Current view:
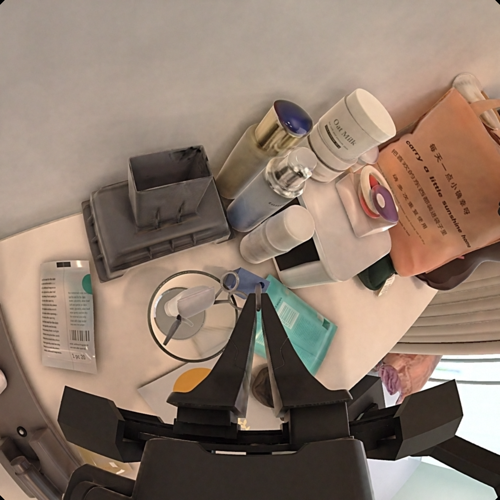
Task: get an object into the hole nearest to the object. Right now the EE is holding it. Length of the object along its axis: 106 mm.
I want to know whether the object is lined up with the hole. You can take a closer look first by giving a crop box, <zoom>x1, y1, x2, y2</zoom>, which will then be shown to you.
<zoom>200, 240, 300, 340</zoom>
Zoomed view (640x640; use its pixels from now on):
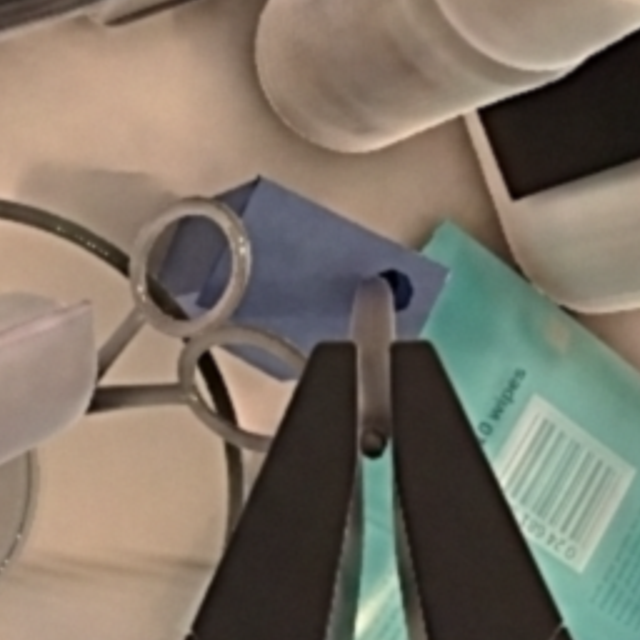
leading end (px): [374, 291]
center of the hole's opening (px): [392, 291]
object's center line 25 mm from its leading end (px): [374, 315]
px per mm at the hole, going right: 6.4
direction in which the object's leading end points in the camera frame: [0.03, 0.01, 1.00]
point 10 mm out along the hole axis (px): [397, 295]
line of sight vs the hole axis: 6°
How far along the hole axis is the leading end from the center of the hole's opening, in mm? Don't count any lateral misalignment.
Can't tell exactly when looking along the axis: probably 0 to 15 mm. A side view would settle it.
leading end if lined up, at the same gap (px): [393, 292]
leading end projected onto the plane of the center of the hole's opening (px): [373, 290]
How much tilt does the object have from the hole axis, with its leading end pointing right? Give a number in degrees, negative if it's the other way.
4
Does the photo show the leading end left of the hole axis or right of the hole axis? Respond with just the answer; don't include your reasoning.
left
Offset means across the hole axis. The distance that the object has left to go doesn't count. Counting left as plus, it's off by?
2.9 mm
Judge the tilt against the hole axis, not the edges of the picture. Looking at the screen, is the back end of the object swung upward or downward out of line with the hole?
downward
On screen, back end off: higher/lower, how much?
Lower, 4°
